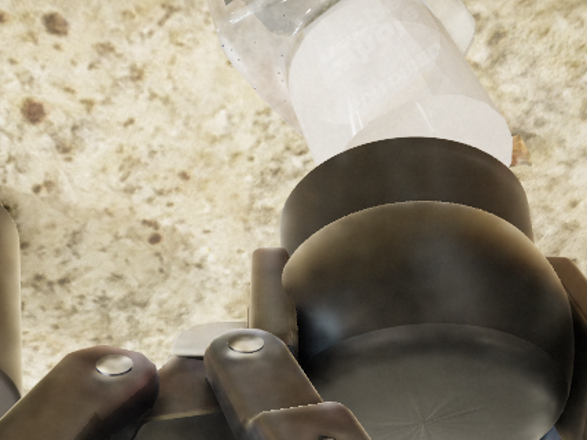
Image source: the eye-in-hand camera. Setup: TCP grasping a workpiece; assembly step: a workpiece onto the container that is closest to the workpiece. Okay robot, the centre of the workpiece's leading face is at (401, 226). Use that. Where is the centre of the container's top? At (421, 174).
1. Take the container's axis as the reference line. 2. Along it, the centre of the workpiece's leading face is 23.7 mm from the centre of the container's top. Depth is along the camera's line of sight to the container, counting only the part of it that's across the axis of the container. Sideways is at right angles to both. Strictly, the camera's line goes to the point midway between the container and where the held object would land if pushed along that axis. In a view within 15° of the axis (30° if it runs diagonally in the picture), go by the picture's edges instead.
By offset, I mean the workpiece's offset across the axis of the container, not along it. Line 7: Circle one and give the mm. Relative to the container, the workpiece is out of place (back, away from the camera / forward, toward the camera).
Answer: Forward, toward the camera, 13.0 mm
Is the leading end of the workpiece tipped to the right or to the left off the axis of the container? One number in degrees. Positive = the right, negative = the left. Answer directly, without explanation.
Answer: +13
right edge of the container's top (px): (511, 130)
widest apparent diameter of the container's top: 195 px
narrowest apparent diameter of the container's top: 135 px
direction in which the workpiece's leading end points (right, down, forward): [0.03, -0.76, 0.65]
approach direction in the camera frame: [-0.18, -0.69, 0.70]
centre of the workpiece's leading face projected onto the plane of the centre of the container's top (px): (367, 152)
